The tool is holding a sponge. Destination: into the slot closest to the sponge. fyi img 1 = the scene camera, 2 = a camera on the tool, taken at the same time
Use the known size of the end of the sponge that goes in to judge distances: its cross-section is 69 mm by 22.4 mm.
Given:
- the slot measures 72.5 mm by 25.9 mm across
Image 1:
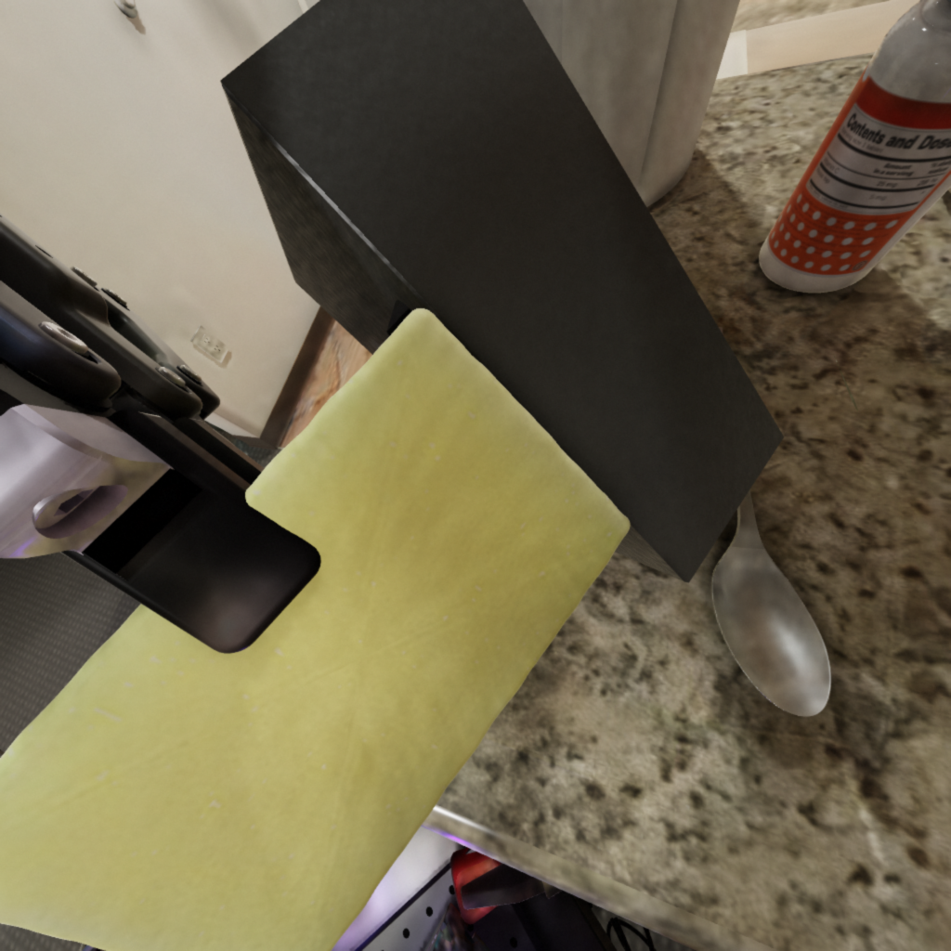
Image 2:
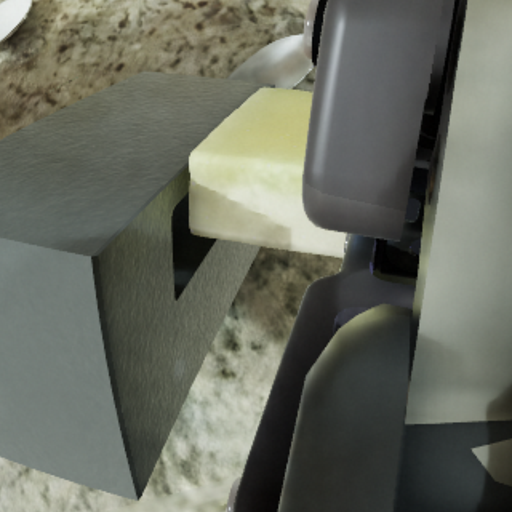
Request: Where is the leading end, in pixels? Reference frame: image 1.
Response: (523, 428)
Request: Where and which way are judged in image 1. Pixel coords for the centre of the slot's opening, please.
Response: (491, 418)
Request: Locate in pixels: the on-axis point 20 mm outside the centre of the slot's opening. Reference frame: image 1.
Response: (446, 472)
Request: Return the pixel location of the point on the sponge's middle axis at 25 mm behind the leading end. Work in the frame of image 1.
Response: (458, 508)
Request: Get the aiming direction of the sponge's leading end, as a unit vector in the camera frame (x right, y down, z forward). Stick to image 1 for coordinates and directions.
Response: [0.63, -0.77, 0.15]
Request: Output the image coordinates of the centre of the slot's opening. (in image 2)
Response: (217, 200)
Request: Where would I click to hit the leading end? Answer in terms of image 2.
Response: (226, 148)
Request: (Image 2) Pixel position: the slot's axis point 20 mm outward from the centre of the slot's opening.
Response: (282, 210)
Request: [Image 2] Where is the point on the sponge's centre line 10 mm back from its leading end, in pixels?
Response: (258, 152)
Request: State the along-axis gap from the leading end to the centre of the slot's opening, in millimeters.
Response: 1.1
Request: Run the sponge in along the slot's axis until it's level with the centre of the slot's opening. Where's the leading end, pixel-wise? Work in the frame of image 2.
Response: (222, 147)
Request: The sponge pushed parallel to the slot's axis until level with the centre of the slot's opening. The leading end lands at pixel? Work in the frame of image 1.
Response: (526, 424)
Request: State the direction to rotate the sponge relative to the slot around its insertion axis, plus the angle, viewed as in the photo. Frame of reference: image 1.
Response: clockwise, 1.7°
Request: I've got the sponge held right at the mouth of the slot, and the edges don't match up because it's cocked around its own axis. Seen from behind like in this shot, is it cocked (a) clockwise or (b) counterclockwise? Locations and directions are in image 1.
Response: b
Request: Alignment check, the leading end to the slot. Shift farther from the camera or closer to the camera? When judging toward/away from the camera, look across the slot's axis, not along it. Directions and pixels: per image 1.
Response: farther
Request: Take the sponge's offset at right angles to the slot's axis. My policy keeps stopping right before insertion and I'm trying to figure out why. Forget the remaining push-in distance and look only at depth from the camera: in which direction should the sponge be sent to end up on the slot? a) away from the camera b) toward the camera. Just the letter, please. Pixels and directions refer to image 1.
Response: a
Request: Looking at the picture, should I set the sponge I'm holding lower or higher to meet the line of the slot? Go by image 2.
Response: lower
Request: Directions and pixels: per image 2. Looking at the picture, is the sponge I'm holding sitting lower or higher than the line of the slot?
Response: higher
